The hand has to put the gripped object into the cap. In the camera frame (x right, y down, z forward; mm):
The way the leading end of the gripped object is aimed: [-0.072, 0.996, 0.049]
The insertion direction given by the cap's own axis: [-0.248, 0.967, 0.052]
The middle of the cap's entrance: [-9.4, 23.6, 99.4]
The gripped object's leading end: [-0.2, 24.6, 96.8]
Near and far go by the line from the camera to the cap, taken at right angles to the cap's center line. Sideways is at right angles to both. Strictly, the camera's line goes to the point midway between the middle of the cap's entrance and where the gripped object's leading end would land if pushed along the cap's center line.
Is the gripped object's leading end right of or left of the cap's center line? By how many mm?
Right, 9 mm
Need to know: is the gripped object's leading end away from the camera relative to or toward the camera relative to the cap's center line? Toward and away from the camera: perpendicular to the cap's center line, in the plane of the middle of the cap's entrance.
Toward
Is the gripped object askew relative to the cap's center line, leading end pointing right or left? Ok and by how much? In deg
Right, 10°
